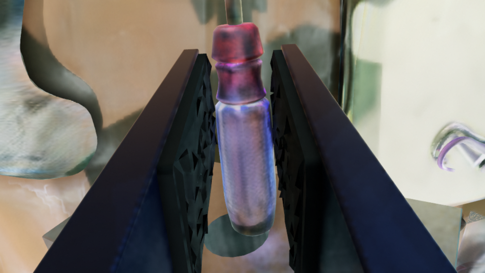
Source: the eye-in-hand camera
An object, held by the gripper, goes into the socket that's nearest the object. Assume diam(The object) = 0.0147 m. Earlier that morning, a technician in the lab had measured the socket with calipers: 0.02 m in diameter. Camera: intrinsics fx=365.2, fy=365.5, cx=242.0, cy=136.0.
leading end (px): (253, 225)
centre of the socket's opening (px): (236, 232)
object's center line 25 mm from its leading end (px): (246, 148)
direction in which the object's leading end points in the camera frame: [0.09, 0.92, 0.38]
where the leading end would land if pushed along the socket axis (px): (254, 233)
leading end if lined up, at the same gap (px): (234, 224)
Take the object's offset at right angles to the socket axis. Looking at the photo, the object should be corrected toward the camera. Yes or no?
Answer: No
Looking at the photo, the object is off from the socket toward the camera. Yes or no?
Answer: Yes
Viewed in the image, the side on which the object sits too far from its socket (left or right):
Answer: Right
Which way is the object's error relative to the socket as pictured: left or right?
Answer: Right
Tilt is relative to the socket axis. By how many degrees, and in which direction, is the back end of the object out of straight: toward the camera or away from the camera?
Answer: 3.4°, away from the camera
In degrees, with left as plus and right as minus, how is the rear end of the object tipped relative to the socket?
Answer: -3.5°
